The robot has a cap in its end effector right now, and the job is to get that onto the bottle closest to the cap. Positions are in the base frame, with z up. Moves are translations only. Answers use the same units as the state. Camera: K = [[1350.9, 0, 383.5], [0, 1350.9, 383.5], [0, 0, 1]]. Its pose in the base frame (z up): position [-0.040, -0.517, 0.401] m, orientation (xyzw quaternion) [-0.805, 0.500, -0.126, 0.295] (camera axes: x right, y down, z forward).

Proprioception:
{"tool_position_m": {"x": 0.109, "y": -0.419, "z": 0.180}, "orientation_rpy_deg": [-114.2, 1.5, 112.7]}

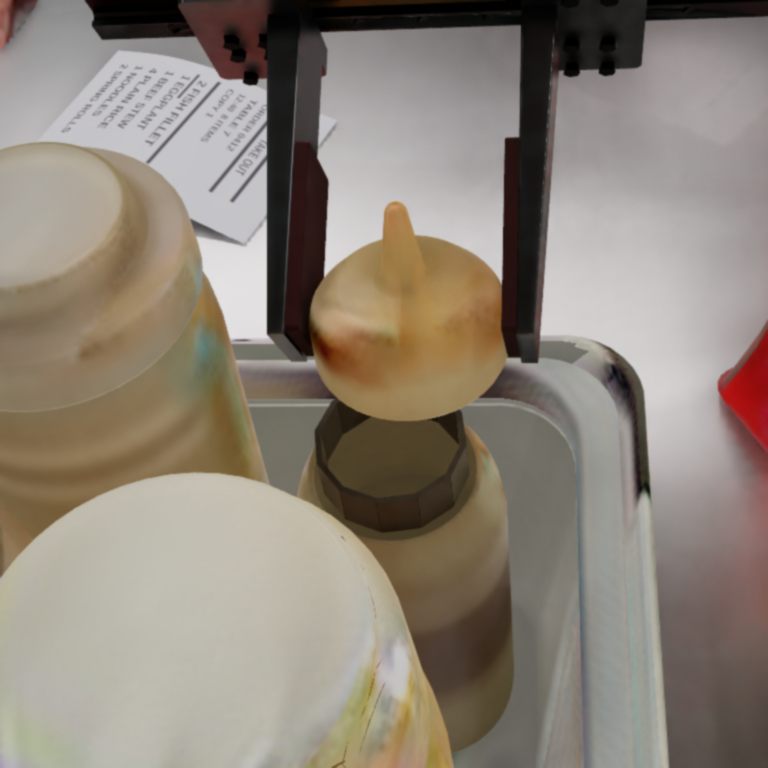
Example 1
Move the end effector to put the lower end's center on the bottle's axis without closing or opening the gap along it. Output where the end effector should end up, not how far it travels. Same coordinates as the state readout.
{"x": 0.105, "y": -0.413, "z": 0.180}

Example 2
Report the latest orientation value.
[-114.2, 1.5, 112.7]
